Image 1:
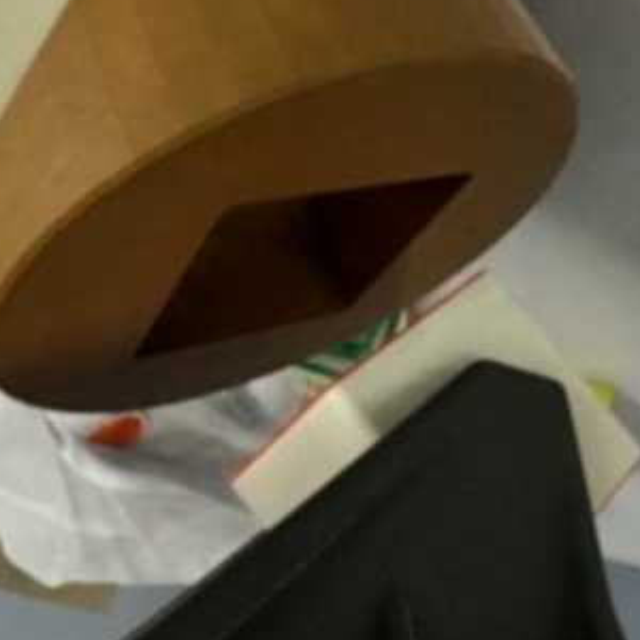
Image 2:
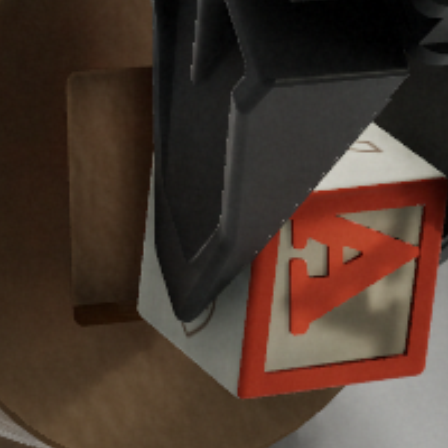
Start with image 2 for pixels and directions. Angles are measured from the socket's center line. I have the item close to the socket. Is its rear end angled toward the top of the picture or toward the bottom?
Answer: Bottom
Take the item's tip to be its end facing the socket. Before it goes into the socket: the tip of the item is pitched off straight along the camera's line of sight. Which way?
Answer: Toward the lens
